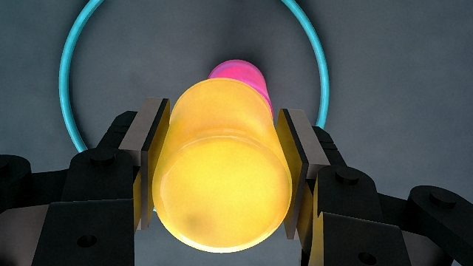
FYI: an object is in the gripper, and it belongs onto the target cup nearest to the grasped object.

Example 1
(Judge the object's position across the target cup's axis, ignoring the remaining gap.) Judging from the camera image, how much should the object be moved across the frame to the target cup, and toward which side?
8 mm toward the right
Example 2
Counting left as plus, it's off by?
8 mm
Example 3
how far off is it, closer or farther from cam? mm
closer, 4 mm
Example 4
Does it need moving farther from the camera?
Yes.
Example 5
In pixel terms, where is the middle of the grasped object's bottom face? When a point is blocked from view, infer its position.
[221, 128]
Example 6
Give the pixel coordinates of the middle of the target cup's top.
[240, 118]
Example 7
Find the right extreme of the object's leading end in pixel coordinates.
[272, 124]
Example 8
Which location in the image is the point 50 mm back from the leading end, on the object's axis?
[222, 194]
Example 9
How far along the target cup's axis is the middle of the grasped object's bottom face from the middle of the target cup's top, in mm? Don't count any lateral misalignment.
23 mm
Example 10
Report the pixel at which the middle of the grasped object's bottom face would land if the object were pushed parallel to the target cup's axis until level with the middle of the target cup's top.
[221, 111]
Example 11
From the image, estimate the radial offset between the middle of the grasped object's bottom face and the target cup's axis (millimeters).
9 mm
